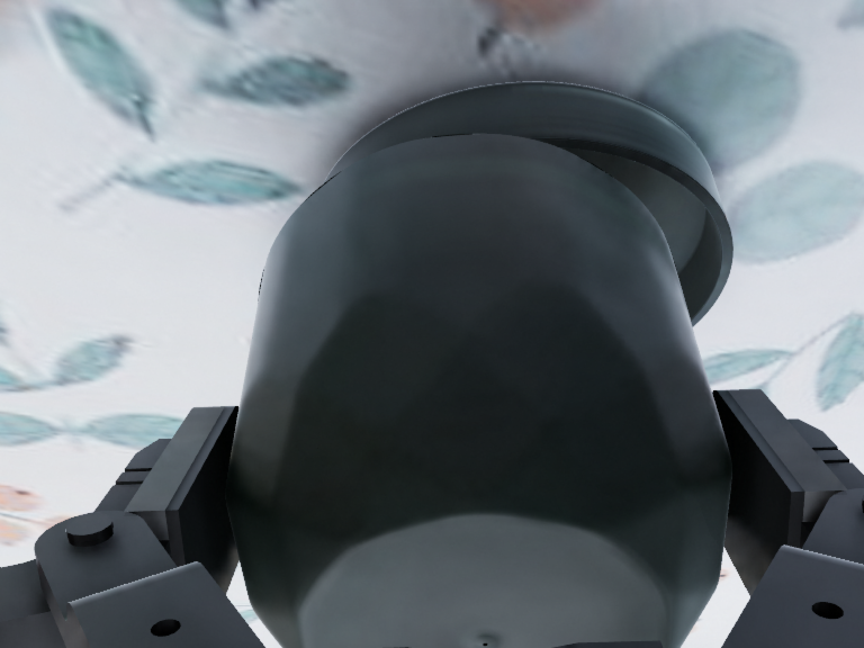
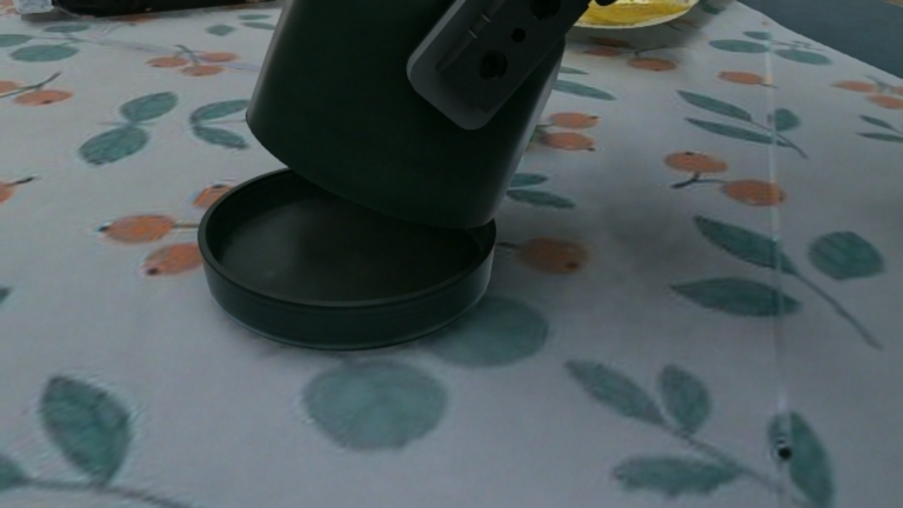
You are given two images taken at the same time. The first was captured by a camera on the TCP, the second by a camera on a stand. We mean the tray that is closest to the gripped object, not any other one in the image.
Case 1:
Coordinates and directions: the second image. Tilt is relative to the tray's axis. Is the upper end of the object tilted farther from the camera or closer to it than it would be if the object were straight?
farther

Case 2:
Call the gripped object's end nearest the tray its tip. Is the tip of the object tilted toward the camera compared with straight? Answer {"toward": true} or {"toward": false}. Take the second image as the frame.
{"toward": true}

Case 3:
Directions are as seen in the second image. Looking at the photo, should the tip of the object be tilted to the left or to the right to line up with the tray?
To the right.

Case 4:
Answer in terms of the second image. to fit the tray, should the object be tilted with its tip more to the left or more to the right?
right

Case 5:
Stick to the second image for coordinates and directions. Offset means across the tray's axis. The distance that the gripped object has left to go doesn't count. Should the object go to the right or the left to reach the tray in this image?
The left

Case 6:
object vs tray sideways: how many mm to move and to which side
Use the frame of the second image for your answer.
8.0 mm, left

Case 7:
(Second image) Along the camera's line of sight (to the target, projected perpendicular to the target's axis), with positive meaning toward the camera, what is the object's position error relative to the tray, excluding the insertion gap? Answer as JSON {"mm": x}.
{"mm": -11.3}

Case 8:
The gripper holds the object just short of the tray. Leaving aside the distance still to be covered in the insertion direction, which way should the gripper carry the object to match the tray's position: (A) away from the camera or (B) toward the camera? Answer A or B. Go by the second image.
B

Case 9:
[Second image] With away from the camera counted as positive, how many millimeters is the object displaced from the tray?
11.3 mm
